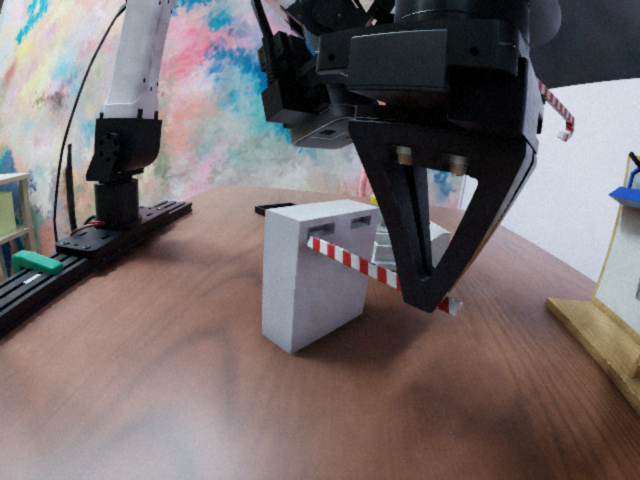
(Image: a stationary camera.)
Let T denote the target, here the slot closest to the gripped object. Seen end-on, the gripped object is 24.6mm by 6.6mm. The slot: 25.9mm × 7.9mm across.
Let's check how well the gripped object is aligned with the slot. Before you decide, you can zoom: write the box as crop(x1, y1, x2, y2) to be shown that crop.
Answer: crop(250, 190, 420, 360)
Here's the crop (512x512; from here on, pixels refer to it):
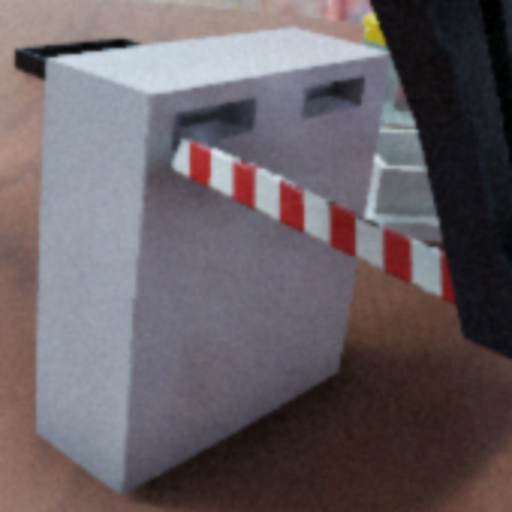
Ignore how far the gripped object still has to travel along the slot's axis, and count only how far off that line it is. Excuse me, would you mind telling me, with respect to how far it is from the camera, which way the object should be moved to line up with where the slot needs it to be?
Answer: Farther from the camera
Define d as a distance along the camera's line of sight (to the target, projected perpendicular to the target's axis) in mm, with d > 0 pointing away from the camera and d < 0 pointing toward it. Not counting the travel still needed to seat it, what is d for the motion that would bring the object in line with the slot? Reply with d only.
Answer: 6
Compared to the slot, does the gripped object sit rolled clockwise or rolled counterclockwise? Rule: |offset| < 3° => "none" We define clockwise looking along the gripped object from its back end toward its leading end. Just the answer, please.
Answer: clockwise
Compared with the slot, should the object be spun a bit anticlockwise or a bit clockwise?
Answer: anticlockwise
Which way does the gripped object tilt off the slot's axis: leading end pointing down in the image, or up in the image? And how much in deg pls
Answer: 3° up
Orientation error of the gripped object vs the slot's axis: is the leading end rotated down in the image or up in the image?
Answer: up
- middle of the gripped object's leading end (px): (188, 155)
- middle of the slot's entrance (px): (216, 123)
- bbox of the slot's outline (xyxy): [171, 97, 257, 151]
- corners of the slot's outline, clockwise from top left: (174, 113), (257, 97), (253, 131), (171, 151)
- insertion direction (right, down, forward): [-0.73, -0.28, 0.62]
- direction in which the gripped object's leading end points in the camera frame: [-0.71, -0.32, 0.62]
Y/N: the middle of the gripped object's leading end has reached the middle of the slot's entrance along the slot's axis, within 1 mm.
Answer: yes
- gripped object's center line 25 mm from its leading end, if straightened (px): (284, 192)
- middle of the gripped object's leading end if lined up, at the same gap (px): (219, 124)
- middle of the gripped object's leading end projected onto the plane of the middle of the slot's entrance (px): (185, 154)
